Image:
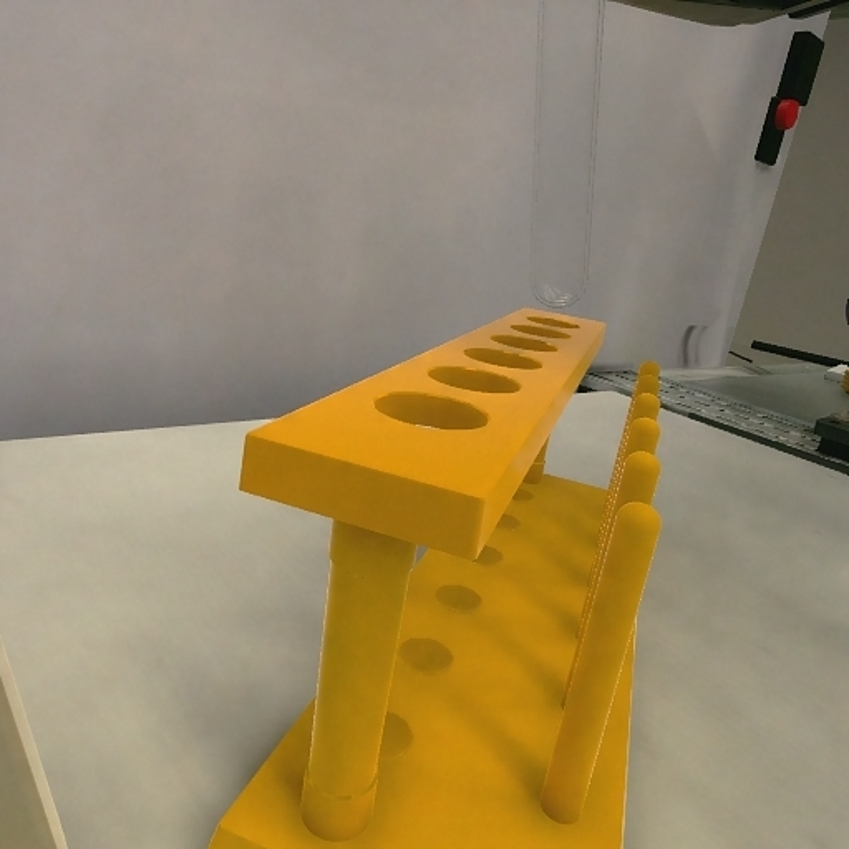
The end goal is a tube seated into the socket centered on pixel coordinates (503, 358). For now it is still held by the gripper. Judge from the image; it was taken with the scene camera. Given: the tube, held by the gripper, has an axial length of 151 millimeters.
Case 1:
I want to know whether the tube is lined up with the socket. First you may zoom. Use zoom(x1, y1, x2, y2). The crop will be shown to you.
zoom(350, 90, 780, 520)
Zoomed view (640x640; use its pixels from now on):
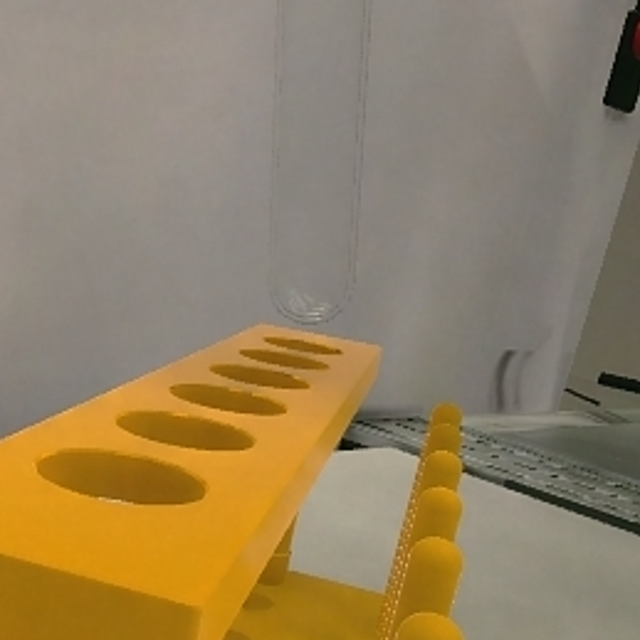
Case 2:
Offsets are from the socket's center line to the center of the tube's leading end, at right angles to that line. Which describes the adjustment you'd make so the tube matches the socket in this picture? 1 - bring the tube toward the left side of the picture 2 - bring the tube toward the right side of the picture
1
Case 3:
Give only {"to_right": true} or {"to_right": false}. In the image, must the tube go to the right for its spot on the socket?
{"to_right": false}
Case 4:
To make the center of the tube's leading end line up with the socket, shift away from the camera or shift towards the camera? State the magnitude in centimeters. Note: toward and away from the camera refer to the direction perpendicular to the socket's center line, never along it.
Can't tell exactly from this view: somewhere between 0.40 cm towards and 0.60 cm away. I'd look again from closer, or from another side.
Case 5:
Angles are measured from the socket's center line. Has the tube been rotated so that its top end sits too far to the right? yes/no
no
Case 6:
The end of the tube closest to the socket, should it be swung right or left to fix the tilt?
It should be swung left.
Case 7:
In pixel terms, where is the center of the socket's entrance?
[228, 398]
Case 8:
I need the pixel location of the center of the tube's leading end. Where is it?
[308, 324]
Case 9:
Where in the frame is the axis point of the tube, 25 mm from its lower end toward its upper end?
[315, 176]
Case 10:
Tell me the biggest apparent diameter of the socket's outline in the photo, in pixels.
119
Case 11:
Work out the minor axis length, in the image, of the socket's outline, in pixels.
22
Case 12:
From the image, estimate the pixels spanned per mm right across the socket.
5.3
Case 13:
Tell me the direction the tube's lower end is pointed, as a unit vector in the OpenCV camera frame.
[0.02, 0.95, 0.32]
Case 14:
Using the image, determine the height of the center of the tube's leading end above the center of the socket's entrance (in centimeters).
1.67
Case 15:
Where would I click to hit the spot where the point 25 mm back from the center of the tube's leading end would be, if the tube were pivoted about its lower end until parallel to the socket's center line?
[339, 178]
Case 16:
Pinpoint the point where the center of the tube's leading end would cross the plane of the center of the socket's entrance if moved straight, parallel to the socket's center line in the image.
[289, 414]
